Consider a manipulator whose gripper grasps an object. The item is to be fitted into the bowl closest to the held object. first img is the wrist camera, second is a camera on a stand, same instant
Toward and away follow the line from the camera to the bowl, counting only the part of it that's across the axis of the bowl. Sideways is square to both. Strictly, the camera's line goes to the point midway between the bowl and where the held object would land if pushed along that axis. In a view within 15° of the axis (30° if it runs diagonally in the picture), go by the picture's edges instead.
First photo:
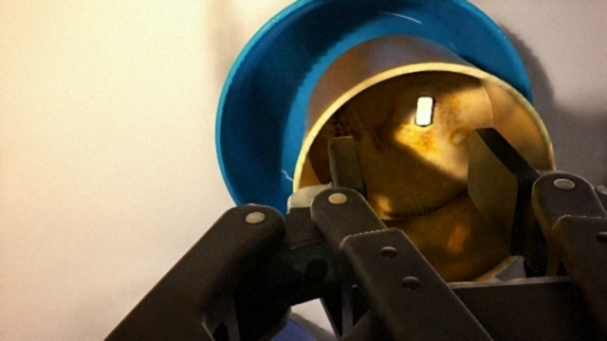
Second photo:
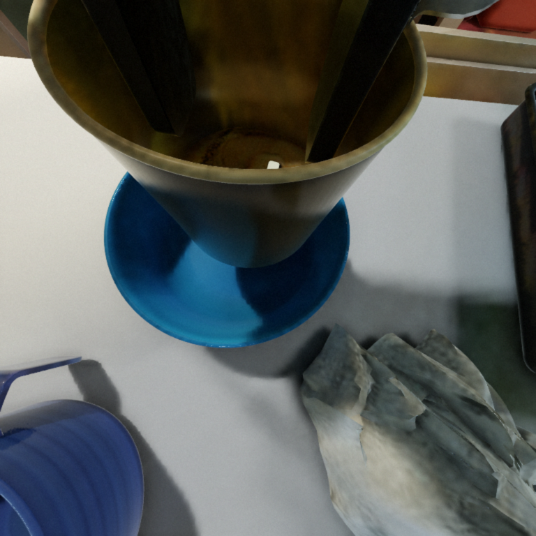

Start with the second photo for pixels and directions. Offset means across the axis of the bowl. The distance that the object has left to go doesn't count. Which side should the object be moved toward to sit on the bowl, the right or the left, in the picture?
left
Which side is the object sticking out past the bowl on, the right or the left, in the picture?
right
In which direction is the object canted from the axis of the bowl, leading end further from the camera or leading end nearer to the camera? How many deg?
2° nearer
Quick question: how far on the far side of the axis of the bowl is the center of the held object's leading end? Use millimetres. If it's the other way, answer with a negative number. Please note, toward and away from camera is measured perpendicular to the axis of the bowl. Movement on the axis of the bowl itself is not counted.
5.7
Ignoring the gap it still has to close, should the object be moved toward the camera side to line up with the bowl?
Yes
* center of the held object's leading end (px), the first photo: [393, 125]
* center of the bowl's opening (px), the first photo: [373, 144]
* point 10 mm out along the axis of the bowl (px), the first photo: [376, 155]
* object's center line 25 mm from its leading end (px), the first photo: [404, 152]
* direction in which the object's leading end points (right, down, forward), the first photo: [0.00, -0.42, 0.91]
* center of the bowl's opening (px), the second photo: [233, 218]
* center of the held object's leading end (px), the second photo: [250, 203]
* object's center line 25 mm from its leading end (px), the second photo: [249, 160]
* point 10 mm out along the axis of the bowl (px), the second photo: [231, 206]
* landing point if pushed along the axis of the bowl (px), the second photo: [250, 206]
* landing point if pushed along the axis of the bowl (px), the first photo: [392, 123]
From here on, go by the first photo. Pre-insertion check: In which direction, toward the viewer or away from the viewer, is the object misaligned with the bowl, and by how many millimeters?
Toward the viewer, 5.6 mm
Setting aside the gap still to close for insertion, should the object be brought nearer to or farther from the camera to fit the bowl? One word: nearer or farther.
farther
